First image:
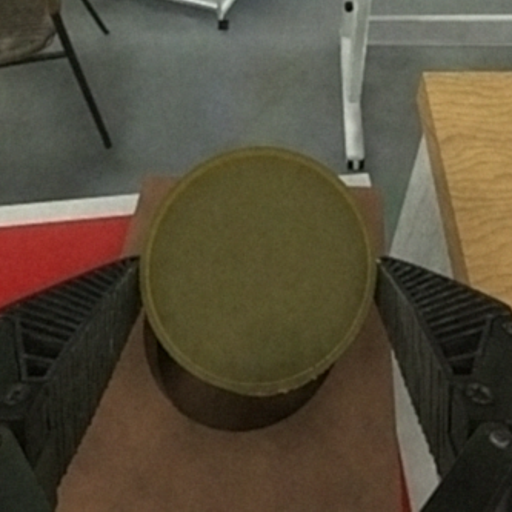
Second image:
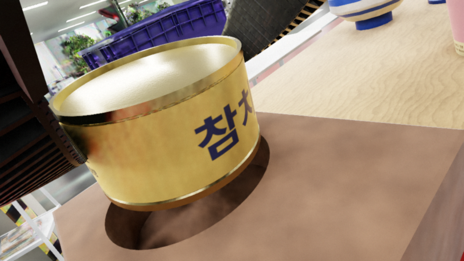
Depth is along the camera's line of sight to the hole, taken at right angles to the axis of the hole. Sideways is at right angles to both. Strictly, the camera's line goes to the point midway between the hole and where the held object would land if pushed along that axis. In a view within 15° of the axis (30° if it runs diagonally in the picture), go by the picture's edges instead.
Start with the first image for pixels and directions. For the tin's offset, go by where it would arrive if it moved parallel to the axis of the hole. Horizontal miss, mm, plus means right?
9.7 mm
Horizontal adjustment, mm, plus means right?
-9.7 mm
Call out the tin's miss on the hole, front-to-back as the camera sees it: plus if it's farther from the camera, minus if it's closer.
+6.6 mm
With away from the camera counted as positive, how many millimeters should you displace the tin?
-6.6 mm
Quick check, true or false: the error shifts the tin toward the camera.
False
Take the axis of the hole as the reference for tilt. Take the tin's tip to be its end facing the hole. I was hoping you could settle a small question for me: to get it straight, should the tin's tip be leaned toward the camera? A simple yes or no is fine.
Yes
